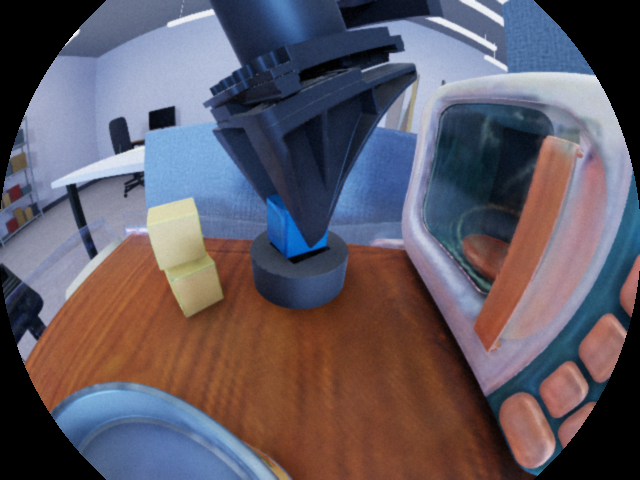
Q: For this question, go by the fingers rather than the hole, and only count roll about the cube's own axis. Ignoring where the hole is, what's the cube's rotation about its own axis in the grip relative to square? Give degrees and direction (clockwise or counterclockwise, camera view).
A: 5.3° clockwise
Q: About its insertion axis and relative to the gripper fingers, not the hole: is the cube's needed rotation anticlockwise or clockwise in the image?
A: anticlockwise
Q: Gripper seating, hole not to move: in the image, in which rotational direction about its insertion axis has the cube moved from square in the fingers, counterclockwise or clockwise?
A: Clockwise
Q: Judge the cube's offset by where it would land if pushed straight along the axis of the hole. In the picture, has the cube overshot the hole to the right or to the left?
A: It has overshot to the left.
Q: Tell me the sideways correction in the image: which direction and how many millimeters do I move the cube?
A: Right, 2.3 mm
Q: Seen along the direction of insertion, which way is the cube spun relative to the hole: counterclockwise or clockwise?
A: It's spun clockwise.
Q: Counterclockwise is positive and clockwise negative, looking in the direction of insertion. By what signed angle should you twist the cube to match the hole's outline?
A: +6.3°
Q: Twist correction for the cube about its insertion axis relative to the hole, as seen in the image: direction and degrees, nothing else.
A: counterclockwise 6.3°
